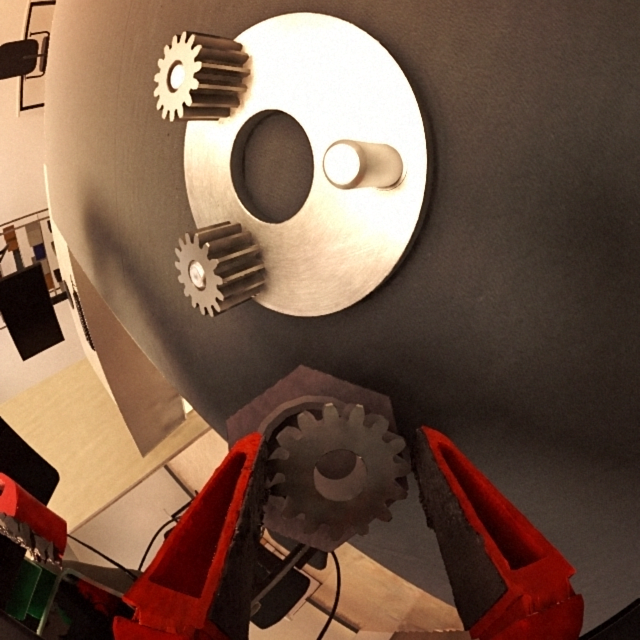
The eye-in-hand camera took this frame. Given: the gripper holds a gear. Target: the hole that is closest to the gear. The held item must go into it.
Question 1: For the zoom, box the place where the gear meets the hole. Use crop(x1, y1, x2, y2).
crop(190, 330, 500, 640)
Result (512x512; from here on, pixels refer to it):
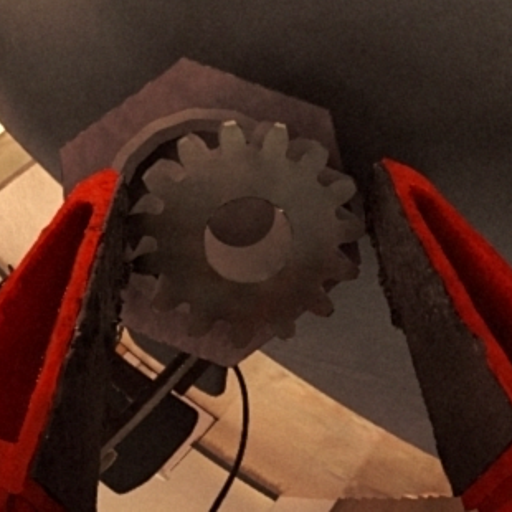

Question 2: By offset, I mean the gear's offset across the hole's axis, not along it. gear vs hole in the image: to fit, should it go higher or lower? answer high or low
high

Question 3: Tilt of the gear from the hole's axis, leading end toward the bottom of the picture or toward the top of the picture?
up

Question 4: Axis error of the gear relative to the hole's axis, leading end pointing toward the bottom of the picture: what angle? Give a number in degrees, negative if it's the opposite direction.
-13

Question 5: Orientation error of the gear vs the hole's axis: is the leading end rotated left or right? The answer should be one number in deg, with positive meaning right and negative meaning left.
-1

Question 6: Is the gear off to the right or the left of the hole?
It's off to the right.
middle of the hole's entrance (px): (206, 210)
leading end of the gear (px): (240, 214)
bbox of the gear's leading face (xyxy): [143, 119, 334, 302]
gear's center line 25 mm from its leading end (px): (248, 240)
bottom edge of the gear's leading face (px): (239, 303)
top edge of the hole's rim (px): (206, 118)
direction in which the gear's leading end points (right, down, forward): [-0.01, 0.25, 0.97]
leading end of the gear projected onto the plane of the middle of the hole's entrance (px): (239, 214)
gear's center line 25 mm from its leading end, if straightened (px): (245, 209)
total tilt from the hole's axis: 13°
